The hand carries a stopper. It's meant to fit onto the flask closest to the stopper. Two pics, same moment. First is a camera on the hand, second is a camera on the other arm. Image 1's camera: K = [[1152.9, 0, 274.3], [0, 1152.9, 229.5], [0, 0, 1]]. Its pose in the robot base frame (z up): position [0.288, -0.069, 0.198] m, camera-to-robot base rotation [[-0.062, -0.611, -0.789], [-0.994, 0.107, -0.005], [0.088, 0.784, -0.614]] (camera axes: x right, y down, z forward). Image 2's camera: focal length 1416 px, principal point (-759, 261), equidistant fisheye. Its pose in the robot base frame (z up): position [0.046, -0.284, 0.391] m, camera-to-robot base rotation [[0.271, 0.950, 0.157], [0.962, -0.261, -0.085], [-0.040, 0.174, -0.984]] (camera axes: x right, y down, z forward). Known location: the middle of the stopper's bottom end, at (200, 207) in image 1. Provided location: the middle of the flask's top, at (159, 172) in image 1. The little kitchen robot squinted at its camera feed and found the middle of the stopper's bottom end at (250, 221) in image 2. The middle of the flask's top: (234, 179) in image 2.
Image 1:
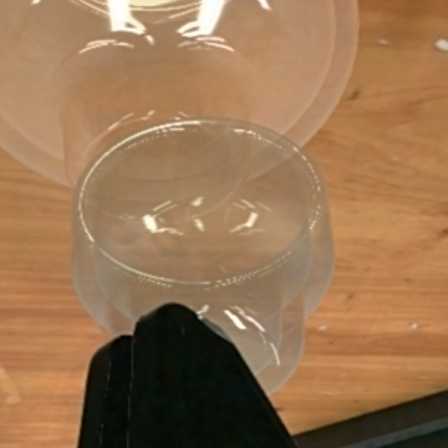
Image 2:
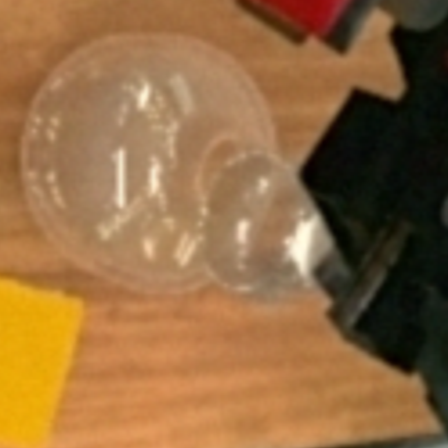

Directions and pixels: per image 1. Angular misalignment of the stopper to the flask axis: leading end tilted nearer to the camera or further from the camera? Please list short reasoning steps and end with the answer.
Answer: If it were straight, the stopper would be seen about 51° from end-on
It's seen about 47° from end-on
Its tail end leans 51 - 47 = 4° nearer to the camera, so its leading end points further from the camera
So: further

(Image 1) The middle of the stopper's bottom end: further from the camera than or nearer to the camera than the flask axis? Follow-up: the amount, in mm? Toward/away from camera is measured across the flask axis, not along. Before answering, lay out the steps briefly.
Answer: Image 1: leading end at (200, 207), flask at (159, 172)
Image 2: leading end at (250, 221), flask at (234, 179)
Let g be the gap along the axis, d the offset away from image 1's camera, and s the offset to the right in image 1
s ≈ 6.3 mm
In image 1 it looks 5.5 mm out along the axis: 0.75 g + 0.66 d - 0.01 s = 5.5
In image 2 it looks 9.7 mm across the axis (down is positive): -0.95 d + 0.3 s = 9.7
Solving: g = 14.7 mm, d = -8.2 mm
So: 8.2 mm nearer

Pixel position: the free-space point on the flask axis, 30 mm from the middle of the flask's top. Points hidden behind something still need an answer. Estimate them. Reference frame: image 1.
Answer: (164, 324)

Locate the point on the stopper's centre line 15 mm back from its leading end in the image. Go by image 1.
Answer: (205, 284)

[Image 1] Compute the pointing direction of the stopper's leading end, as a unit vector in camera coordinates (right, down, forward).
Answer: [-0.09, -0.75, 0.66]

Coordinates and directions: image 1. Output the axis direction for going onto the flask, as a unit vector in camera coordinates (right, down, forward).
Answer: [-0.09, -0.78, 0.61]

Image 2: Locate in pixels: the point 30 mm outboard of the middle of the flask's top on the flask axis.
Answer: (302, 194)

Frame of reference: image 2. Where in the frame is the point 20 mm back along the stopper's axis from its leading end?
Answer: (296, 238)

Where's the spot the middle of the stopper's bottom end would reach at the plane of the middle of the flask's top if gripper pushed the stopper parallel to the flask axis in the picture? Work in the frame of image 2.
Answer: (218, 213)

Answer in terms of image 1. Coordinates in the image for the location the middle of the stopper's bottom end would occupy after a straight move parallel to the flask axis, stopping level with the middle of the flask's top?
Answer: (196, 137)

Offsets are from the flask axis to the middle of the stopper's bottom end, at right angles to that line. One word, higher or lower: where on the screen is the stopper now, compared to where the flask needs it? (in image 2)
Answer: lower
